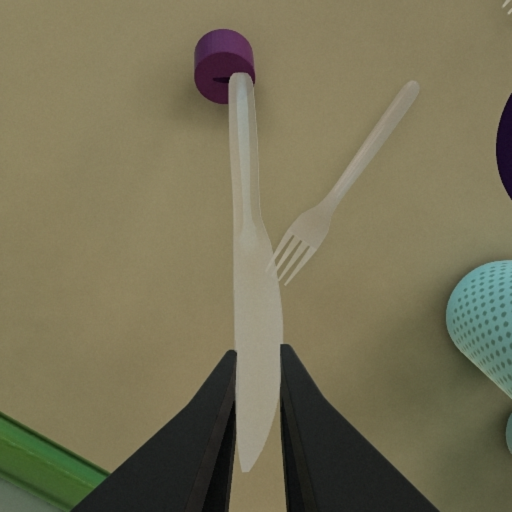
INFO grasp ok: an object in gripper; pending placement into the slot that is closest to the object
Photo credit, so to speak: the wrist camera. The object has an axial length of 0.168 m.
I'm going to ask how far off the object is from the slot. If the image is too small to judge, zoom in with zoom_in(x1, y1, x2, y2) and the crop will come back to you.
zoom_in(180, 30, 290, 140)
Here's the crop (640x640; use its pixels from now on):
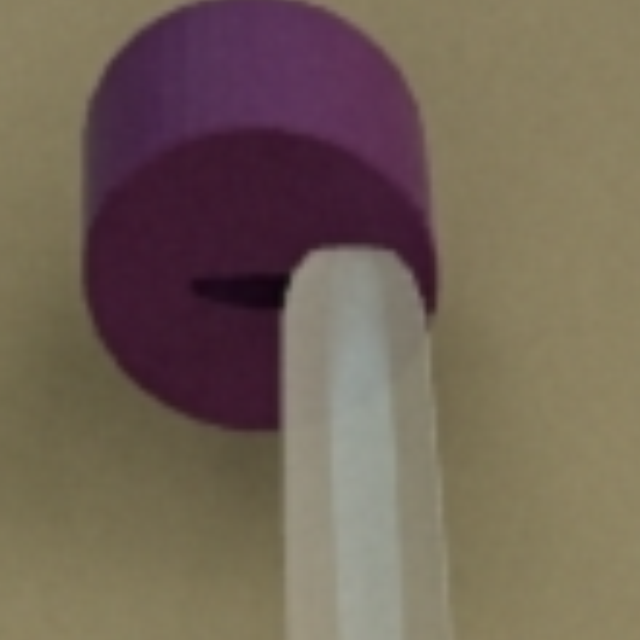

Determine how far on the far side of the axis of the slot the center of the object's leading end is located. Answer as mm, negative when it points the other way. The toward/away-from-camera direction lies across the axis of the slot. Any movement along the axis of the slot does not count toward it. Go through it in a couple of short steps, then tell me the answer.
Leading end at x=350, y=249, slot at x=262, y=292
Gap along the axis ≈ 2.9 mm
Pushed straight in, it lands at x=348, y=225
Its miss has a component of 62.9 px towards the camera
Scale that way ≈ 10.16 px/mm
Offset = 62.9 / 10.16 = 6.2 mm
So: -6.2

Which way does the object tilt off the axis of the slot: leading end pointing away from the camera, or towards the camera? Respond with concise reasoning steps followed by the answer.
Leading end at x=350, y=249
30 mm back along its center line: x=364, y=492
If it were straight, that would be at x=369, y=515
The difference has a component of 22.2 px towards the camera
At about 9.83 px/mm, that's 22.2 / 9.83 = 2.3 mm
Its tail end leans asin(2.3 / 30) = 4° that way, so its leading end points away from the camera
So: Away
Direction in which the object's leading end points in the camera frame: [-0.06, -0.88, 0.47]
